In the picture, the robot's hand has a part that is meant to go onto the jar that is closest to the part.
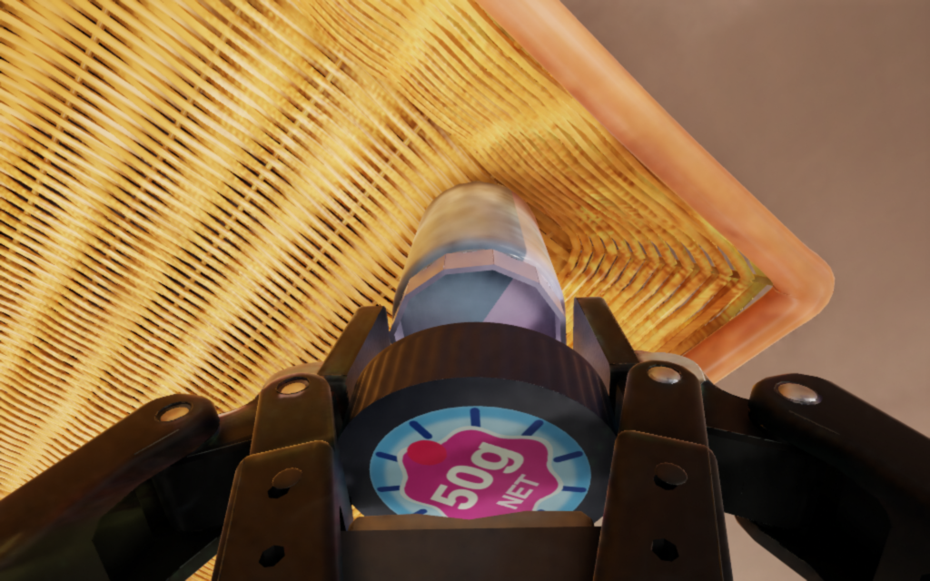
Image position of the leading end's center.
(479, 420)

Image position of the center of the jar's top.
(478, 346)

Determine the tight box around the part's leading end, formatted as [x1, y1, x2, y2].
[352, 320, 609, 494]

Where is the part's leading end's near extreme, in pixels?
(479, 320)

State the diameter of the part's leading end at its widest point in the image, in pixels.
258

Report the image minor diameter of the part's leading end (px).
174

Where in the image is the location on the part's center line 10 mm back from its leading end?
(478, 463)

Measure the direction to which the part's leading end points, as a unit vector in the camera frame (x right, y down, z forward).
[0.04, -0.56, 0.82]

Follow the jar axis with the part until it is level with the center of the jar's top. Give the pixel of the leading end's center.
(479, 346)

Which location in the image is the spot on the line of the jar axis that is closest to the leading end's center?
(478, 420)

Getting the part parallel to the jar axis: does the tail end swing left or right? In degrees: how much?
1° right

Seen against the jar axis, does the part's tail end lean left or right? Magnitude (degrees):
1° left

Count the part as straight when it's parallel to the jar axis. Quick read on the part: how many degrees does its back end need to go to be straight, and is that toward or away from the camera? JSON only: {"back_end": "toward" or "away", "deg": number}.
{"back_end": "toward", "deg": 7}

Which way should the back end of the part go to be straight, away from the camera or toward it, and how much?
Toward the camera, 7 degrees.
